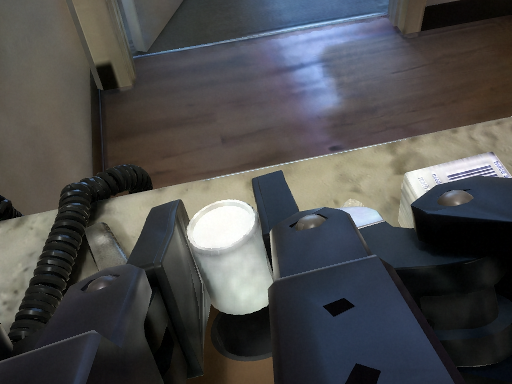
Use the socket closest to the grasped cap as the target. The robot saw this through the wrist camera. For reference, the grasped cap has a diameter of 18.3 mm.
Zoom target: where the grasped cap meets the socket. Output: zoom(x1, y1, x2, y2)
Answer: zoom(130, 134, 380, 384)
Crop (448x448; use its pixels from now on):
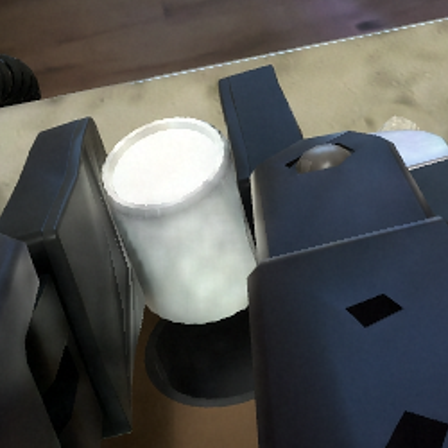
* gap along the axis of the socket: 8 mm
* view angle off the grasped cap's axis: 41°
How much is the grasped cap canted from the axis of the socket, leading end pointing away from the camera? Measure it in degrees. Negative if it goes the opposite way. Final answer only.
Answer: 12
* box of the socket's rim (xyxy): [154, 281, 309, 398]
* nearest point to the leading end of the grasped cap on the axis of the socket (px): (213, 289)
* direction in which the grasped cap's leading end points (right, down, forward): [0.24, 0.72, 0.65]
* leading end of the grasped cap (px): (207, 266)
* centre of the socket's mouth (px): (230, 336)
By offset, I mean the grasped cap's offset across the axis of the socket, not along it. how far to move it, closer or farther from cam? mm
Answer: closer, 5 mm
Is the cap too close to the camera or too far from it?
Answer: Too far
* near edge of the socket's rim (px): (251, 392)
